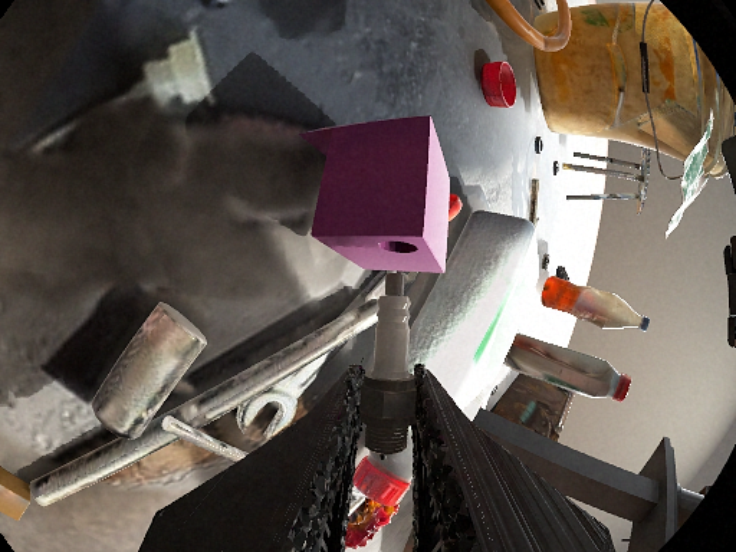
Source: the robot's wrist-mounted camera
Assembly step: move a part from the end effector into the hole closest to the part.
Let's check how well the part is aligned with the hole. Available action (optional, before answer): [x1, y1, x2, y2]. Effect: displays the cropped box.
[330, 210, 510, 390]
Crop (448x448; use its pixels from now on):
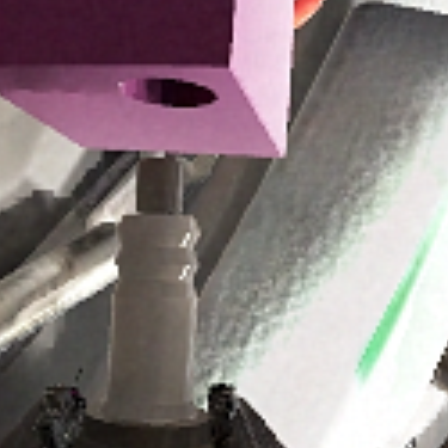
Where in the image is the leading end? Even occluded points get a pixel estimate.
(160,159)
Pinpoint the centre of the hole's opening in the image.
(168,93)
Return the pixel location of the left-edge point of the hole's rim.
(118,87)
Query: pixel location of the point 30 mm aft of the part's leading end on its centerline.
(149,397)
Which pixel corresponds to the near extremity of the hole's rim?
(170,78)
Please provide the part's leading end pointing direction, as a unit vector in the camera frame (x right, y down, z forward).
[0.05, -0.99, 0.10]
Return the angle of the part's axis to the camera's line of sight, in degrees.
84 deg
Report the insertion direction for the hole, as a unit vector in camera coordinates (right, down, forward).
[0.13, -0.97, 0.18]
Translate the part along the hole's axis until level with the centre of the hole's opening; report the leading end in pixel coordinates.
(166,103)
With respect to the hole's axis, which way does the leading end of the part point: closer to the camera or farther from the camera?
closer
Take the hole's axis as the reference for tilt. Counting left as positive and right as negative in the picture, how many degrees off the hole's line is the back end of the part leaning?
-4°
